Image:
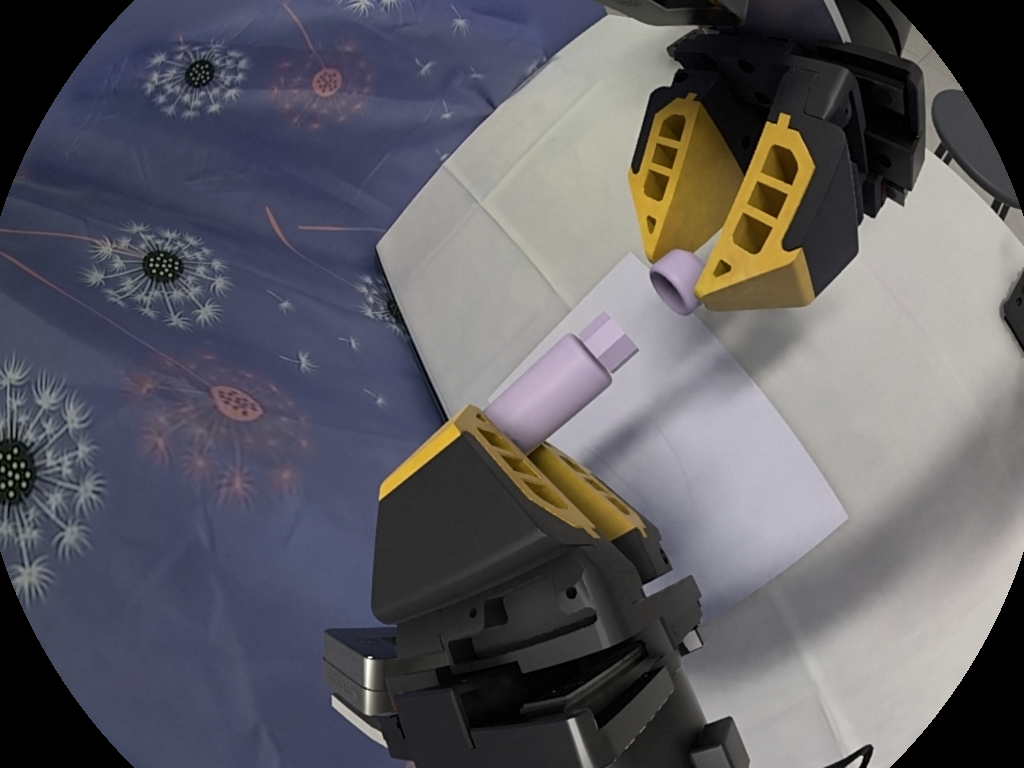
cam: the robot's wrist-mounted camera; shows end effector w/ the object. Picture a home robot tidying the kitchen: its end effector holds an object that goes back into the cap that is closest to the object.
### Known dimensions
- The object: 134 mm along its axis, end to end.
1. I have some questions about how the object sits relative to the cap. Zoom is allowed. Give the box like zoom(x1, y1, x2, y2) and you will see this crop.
zoom(400, 190, 720, 510)
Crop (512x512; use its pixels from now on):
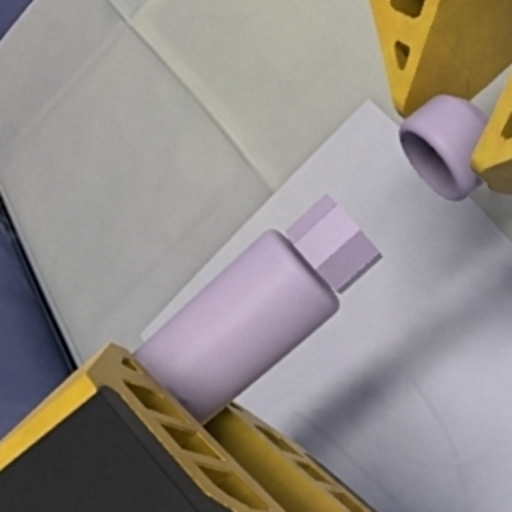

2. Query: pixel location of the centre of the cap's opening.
[428, 165]

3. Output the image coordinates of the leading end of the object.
[355, 225]

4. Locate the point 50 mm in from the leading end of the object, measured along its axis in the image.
[175, 384]

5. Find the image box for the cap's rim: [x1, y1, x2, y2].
[400, 130, 457, 199]

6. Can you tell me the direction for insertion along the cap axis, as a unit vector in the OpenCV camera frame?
[0.78, -0.62, -0.13]

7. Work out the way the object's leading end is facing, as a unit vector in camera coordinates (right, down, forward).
[0.70, -0.65, -0.29]

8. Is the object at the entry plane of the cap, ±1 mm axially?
No

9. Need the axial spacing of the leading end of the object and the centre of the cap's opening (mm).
23 mm

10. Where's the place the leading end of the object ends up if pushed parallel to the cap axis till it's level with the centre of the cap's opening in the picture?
[440, 156]

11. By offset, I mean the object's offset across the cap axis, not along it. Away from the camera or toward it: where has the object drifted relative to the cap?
Toward it

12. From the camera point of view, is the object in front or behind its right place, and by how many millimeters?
In front, 9 mm

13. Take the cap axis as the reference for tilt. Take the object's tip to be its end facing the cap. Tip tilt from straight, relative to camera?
10° toward the camera.

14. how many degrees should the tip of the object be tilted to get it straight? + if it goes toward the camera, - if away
-10°

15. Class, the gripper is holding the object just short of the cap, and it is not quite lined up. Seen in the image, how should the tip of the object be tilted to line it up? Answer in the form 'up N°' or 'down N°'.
down 3°

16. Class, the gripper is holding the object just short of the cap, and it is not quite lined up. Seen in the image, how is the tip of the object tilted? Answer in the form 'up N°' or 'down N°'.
up 3°
